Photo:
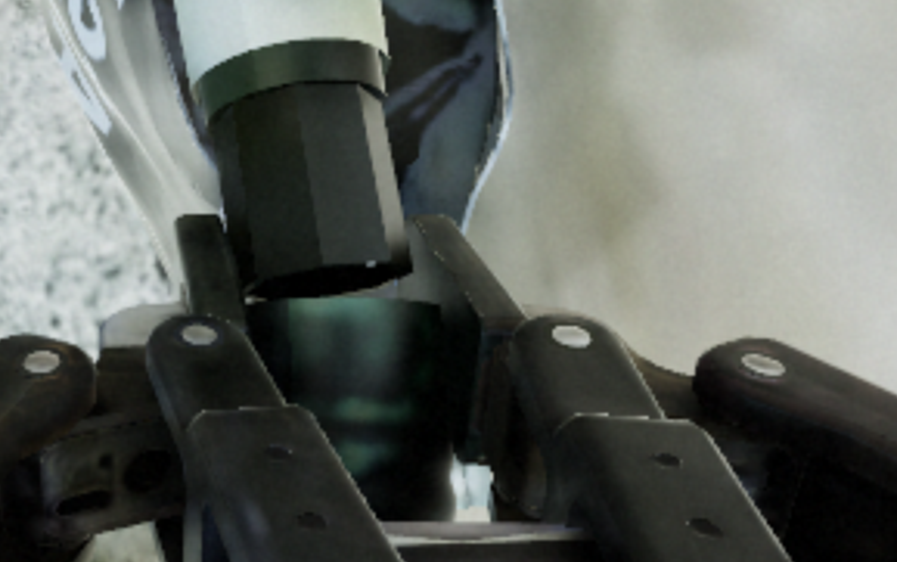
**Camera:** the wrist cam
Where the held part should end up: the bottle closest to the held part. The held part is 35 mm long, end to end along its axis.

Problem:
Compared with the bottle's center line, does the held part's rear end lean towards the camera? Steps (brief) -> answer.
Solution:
If it were straight, the held part would be seen about 80° from end-on
It's seen about 84° from end-on
Its rear end leans 84 - 80 = 4° away from the camera, so its leading end points towards the camera
Answer: No

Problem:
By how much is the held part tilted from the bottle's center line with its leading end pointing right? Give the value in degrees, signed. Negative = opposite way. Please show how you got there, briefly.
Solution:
Leading end at (329, 310)
10 mm back along its center line: (332, 381)
If it were straight, that would be at (340, 380)
The difference has a component of 8.2 px left
At about 7.26 px/mm, that's 8.2 / 7.26 = 1.1 mm
Its rear end leans asin(1.1 / 10) = 6° that way, so its leading end points right
Answer: 6

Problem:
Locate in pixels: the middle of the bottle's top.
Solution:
(322, 283)

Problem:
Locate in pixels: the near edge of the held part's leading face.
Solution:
(326, 296)

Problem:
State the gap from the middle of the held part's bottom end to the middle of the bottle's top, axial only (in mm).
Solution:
4.0 mm

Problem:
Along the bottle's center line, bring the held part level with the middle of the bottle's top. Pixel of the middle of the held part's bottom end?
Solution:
(324, 283)
